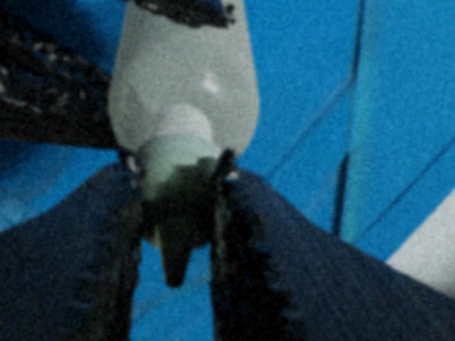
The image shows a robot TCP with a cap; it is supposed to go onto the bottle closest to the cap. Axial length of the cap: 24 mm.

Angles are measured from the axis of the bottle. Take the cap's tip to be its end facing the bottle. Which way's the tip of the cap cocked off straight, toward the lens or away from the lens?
Toward
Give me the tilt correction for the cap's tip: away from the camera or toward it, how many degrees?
Away from the camera, 12°
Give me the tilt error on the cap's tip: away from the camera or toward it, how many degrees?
Toward the camera, 12°
